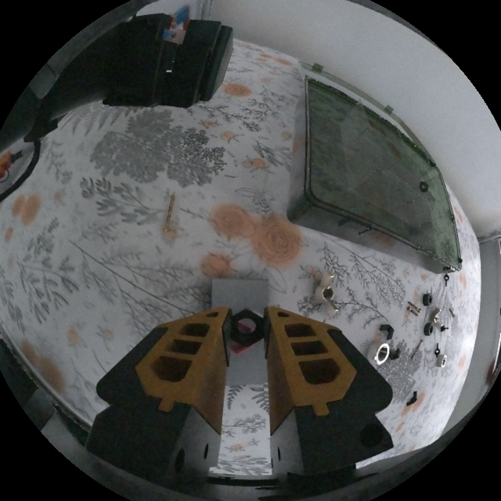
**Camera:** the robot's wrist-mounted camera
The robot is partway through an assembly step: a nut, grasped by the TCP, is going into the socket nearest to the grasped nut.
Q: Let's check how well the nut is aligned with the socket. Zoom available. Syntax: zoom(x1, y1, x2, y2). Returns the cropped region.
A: zoom(170, 230, 290, 350)
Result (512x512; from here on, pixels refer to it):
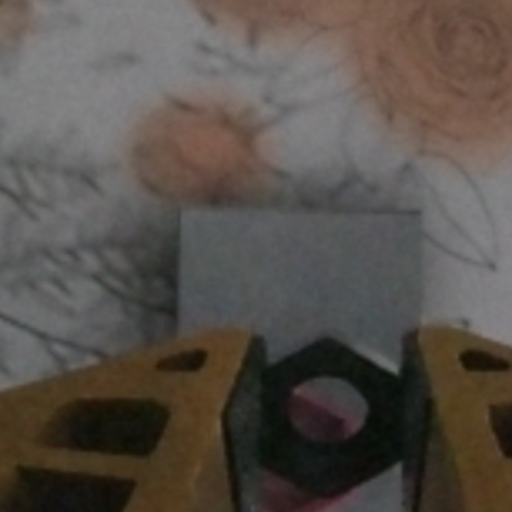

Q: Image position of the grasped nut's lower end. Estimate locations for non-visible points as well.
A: [328, 402]

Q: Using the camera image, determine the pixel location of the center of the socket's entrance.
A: [286, 460]

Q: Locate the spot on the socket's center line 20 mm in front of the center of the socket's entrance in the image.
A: [305, 491]

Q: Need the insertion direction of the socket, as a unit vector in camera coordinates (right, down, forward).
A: [-0.20, 0.22, 0.95]

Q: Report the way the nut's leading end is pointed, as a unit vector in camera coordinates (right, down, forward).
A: [0.00, 0.17, 0.98]

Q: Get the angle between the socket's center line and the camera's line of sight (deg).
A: 15°

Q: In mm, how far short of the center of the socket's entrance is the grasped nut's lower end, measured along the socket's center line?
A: 33.4 mm

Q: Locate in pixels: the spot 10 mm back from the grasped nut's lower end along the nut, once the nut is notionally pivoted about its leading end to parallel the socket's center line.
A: [344, 416]

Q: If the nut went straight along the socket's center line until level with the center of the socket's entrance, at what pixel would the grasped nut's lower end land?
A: [290, 371]

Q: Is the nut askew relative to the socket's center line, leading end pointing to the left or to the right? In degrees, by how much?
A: right, 12°

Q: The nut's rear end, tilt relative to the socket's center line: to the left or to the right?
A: left

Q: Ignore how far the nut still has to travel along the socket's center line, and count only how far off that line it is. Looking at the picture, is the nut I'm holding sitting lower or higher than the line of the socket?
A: higher

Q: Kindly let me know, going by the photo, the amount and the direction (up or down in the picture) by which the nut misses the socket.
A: Up, 15.4 mm

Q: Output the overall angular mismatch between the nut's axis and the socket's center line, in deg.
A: 12°

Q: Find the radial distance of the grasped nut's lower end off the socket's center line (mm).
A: 15.4 mm
